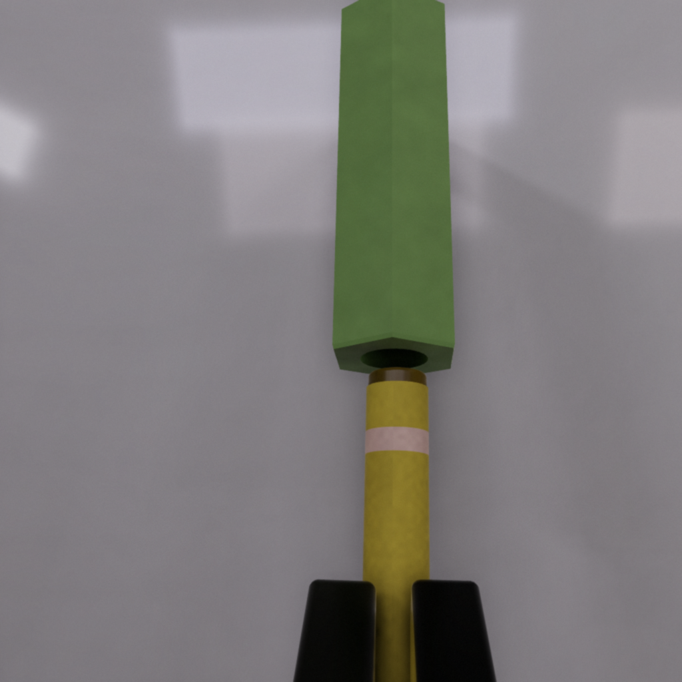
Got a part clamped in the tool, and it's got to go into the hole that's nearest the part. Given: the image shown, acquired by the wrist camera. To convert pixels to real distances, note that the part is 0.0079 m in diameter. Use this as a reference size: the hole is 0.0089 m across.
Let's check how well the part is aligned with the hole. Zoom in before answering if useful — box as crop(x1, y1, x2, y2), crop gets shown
crop(170, 230, 550, 610)
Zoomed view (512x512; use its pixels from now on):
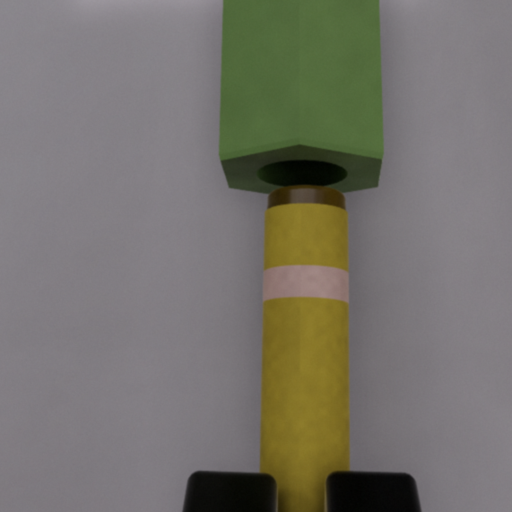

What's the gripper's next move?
Shift the part 2 mm farther from the camera. Then guide it straight in.

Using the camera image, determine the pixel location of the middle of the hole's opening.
(301, 174)

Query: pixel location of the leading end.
(306, 193)

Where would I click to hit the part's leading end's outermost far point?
(306, 203)

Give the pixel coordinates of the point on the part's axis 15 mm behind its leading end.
(305, 353)

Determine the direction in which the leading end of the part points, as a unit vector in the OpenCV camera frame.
[0.03, -0.95, 0.31]

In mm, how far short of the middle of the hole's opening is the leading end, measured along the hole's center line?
3 mm

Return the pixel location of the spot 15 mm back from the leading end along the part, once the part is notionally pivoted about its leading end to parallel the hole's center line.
(306, 353)
